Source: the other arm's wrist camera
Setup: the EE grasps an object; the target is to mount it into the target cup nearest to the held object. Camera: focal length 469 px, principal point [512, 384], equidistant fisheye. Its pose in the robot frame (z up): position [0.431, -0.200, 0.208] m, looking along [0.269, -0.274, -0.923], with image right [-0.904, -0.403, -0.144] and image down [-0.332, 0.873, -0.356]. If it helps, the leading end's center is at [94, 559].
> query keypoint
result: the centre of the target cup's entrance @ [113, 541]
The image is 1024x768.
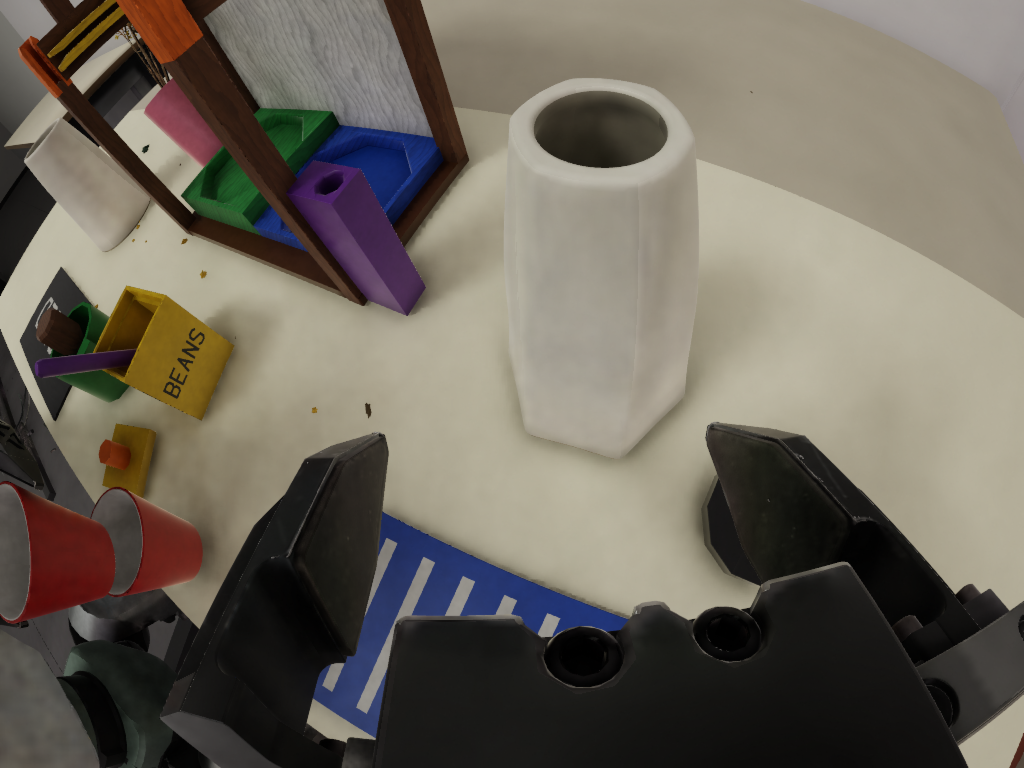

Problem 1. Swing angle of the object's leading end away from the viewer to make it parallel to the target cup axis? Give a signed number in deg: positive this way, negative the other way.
-4

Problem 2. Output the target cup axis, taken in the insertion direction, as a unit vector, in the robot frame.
[0.00, 0.00, -1.00]

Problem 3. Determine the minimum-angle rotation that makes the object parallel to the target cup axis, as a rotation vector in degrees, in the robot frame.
[1, 5, 0]

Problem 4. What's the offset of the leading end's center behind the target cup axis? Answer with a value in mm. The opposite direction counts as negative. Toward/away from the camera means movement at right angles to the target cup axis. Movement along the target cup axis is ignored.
-6.9

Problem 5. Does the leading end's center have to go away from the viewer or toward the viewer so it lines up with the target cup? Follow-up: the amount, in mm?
6.9 mm away

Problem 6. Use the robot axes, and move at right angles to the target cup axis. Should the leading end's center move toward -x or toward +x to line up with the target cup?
+x

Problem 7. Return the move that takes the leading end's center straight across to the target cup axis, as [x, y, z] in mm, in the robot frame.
[10.8, -5.3, 0.0]

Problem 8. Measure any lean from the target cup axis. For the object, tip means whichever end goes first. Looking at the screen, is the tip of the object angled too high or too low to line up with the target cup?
Too high

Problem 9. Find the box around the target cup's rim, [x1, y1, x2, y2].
[88, 490, 141, 593]

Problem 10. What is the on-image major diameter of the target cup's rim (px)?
104

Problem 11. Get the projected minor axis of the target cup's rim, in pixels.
53

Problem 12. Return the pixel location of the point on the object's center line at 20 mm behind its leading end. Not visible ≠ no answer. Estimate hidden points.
[60, 557]

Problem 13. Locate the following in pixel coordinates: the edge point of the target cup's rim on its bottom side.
[112, 593]

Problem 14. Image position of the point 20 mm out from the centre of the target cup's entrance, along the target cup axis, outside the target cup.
[80, 535]

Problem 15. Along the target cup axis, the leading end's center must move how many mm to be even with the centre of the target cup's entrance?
15.7 mm

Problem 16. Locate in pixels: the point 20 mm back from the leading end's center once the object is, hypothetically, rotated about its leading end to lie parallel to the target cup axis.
[58, 554]
